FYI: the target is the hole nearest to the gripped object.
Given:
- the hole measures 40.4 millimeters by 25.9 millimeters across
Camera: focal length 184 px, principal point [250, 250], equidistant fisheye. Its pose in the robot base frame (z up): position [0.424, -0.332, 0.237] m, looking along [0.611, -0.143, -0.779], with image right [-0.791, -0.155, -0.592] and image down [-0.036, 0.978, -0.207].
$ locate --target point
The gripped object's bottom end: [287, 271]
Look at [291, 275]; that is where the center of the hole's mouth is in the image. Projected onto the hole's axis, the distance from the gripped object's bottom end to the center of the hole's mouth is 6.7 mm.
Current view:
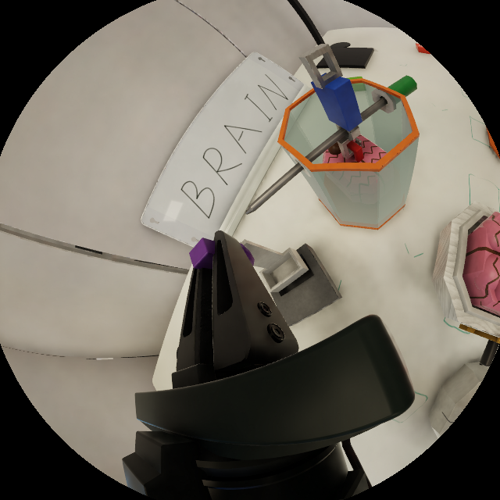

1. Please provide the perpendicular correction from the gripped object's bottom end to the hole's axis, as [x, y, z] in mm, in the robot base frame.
[-1.5, 2.7, 0.0]

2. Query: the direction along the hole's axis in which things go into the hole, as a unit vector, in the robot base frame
[0.00, 0.00, -1.00]

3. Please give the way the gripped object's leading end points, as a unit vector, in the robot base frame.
[0.00, -0.02, -1.00]
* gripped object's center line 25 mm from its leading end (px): [274, 269]
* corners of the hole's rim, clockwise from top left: [270, 275], [301, 253], [314, 274], [281, 296]
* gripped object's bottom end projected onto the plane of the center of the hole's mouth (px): [290, 272]
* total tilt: 1°
